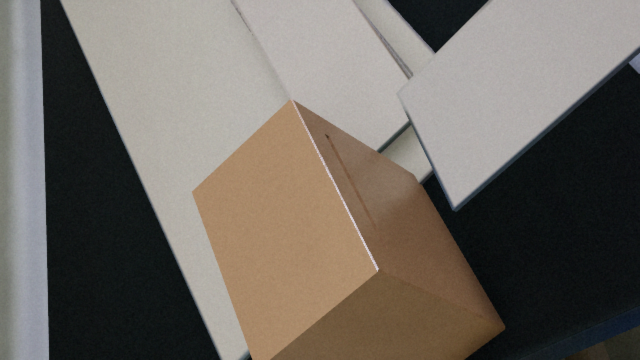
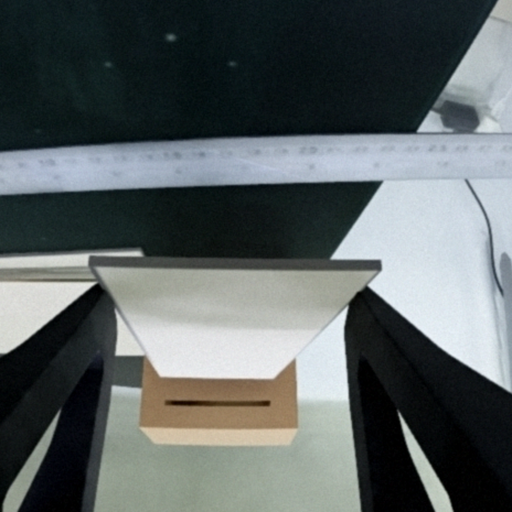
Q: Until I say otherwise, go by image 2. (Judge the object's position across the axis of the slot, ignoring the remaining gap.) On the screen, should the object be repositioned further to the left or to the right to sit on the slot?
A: It should be repositioned further to the left.
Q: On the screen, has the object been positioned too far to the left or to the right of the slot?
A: It has been positioned too far to the right.
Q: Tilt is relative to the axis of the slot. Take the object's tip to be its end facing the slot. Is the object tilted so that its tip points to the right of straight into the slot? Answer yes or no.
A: no
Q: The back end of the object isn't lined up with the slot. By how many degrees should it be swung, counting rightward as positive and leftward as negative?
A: -4°
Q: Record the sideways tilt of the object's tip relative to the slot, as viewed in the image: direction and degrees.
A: Left, 4°
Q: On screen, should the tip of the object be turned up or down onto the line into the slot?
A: down
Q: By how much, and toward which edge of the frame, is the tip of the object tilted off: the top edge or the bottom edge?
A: 9° toward the top edge
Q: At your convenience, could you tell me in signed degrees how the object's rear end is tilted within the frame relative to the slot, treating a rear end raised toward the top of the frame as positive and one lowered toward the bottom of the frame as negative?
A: -9°
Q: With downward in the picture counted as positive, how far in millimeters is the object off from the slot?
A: -7.1 mm
